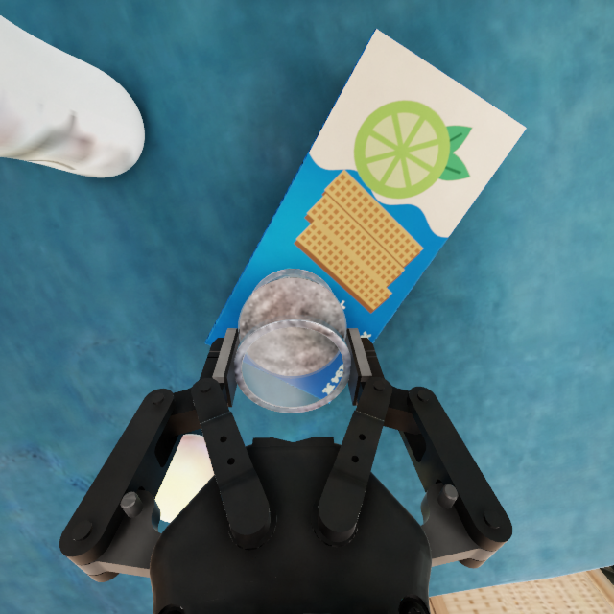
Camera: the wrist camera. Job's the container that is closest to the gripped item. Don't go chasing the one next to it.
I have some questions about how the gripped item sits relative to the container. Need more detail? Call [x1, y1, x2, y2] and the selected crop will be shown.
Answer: [160, 200, 400, 440]
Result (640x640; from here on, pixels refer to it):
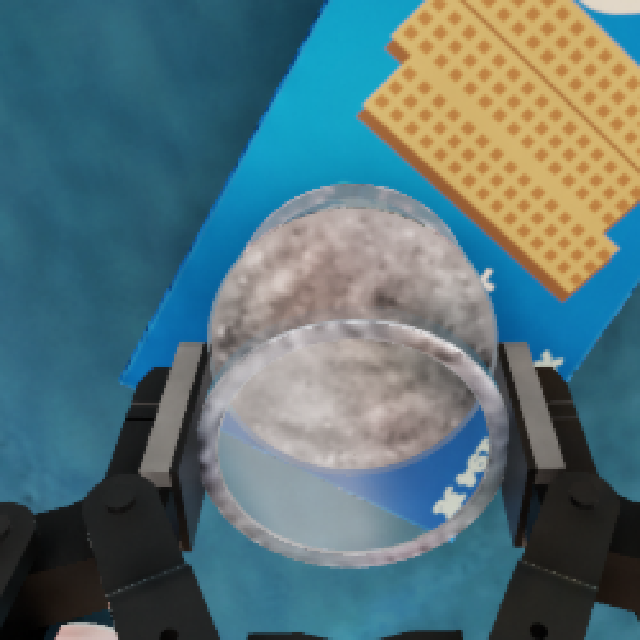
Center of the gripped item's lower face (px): (354, 435)
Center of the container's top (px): (353, 345)
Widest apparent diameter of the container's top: 290 px
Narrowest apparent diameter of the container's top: 267 px
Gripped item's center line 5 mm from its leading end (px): (354, 451)
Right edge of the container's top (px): (497, 346)
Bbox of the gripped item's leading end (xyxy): [201, 305, 504, 545]
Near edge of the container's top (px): (354, 203)
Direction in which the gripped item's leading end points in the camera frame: [-0.06, -0.48, 0.88]
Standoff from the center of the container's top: 8.0 mm
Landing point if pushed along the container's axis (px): (354, 417)
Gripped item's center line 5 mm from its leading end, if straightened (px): (354, 447)

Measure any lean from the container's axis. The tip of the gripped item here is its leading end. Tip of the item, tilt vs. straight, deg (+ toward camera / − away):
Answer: 11°

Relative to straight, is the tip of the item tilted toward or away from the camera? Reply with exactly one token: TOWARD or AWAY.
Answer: TOWARD

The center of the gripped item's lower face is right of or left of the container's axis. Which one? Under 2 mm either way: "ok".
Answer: ok

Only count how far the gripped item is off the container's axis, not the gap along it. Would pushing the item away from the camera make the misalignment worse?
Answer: Yes

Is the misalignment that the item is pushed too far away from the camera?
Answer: Yes

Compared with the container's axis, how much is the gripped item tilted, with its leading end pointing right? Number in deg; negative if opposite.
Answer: -1

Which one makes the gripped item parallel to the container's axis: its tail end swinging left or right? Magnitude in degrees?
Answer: Left, 1 deg
